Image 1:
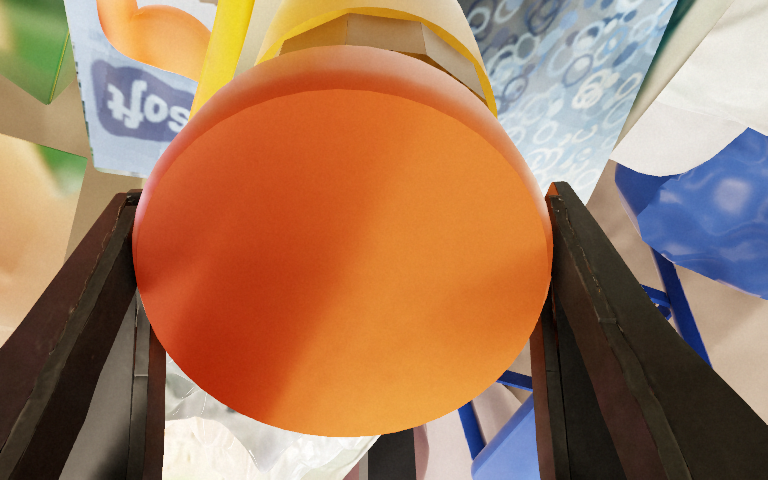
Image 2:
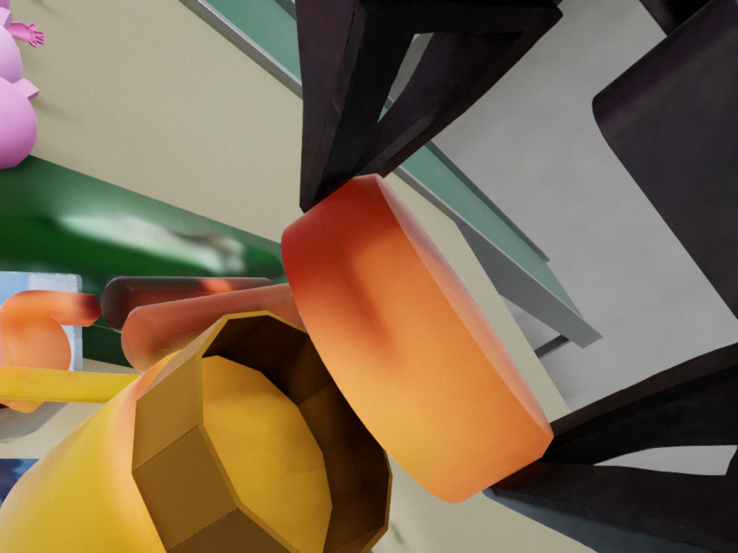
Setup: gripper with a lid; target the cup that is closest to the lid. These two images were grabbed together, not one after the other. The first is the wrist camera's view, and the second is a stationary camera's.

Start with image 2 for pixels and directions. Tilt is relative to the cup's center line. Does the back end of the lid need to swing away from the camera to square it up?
No

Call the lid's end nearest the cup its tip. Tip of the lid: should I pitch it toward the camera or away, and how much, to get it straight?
Away, 9.6°

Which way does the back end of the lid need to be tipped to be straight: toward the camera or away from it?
The back end needs to be tipped toward the camera.

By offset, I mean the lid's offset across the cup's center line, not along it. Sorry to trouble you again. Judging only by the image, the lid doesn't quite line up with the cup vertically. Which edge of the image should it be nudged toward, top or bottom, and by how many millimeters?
Bottom, 4 mm

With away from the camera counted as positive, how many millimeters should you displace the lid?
-3 mm

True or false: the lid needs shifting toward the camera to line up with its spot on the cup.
True
